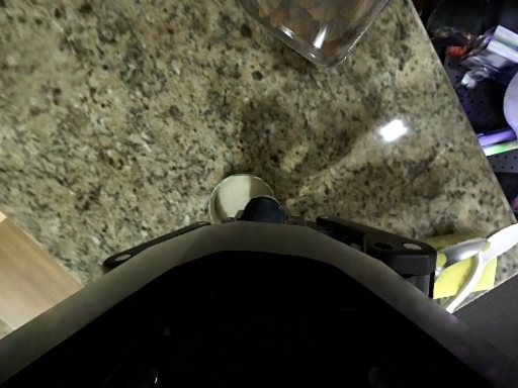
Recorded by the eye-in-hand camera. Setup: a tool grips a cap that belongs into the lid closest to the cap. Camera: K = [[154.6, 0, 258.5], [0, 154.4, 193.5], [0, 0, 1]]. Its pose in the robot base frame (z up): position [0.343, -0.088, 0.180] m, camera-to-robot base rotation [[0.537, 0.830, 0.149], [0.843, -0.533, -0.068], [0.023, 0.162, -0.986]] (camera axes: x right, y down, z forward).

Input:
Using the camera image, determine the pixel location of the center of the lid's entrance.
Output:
(243, 208)
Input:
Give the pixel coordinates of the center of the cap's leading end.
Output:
(263, 213)
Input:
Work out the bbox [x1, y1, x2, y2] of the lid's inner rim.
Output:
[210, 175, 275, 238]
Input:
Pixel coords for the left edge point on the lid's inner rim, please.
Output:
(210, 206)
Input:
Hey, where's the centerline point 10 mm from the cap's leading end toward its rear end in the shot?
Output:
(263, 216)
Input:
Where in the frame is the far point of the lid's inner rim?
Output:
(241, 238)
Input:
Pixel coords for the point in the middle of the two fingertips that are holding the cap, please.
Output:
(263, 218)
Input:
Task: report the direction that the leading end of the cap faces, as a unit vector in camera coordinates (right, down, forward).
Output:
[0.05, -0.14, 0.99]
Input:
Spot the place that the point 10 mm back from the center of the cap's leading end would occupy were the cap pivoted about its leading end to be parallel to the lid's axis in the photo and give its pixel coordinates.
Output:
(263, 216)
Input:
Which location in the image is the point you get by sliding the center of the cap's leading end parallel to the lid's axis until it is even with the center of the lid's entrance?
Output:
(263, 212)
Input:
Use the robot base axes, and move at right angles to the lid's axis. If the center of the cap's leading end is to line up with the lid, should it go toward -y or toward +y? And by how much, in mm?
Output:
16 mm -y
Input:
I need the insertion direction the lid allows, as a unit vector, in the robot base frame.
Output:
[0.00, 0.00, -1.00]
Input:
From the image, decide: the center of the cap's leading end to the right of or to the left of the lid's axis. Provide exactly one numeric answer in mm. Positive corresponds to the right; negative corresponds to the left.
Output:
+22
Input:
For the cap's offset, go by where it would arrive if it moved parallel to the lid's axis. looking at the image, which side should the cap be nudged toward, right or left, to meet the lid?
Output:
left
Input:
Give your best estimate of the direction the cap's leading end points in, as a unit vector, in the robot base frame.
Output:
[0.05, 0.05, -1.00]
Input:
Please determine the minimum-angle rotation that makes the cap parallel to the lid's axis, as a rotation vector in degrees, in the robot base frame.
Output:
[-3, 3, 0]
